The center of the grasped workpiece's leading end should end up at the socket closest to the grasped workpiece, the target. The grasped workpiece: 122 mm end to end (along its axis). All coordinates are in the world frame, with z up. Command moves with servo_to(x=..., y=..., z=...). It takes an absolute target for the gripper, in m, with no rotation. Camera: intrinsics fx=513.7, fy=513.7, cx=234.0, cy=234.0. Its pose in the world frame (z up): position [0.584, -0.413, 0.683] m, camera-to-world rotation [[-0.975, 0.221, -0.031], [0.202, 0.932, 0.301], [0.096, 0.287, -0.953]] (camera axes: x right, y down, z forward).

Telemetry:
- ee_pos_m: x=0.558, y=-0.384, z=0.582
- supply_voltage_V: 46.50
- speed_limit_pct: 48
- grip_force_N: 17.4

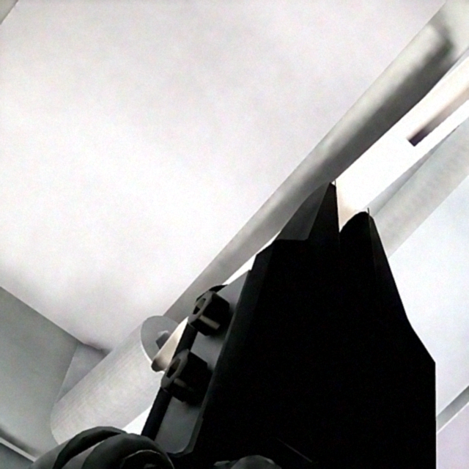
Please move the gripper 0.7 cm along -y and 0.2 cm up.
servo_to(x=0.558, y=-0.391, z=0.584)
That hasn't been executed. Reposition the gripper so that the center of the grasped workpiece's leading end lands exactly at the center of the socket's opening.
servo_to(x=0.555, y=-0.383, z=0.570)
